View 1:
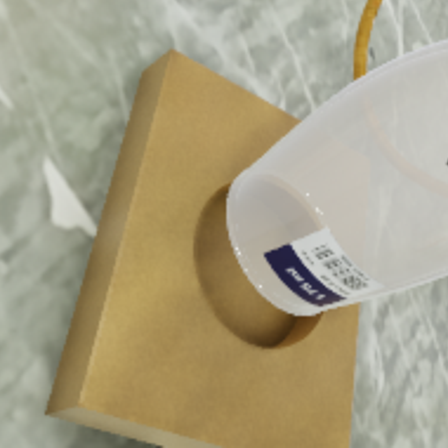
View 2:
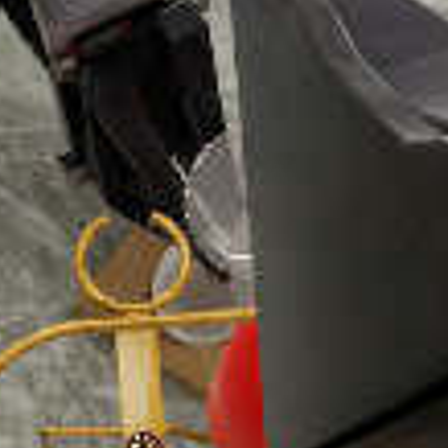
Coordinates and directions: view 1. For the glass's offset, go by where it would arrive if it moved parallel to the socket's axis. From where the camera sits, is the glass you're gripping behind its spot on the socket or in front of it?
Behind

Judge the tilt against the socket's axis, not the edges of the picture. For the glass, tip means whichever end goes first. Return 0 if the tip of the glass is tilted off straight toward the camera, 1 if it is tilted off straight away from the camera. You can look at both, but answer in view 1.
0

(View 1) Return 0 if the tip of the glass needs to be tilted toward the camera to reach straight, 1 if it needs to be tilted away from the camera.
1

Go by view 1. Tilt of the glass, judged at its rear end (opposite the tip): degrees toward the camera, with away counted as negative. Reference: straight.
-11°

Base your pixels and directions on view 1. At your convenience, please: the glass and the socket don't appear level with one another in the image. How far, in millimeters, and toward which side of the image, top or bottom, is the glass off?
Toward the top, 3.9 mm

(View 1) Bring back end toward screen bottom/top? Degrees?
Toward screen bottom, 5°
